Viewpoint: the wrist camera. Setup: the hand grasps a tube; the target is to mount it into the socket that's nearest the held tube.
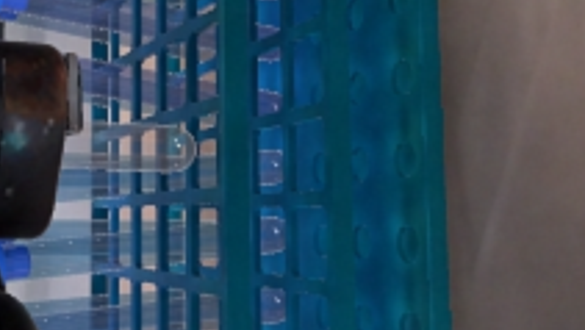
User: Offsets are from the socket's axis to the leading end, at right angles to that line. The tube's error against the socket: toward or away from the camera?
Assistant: Toward
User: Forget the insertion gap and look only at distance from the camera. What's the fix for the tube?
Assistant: Move it away from the camera.
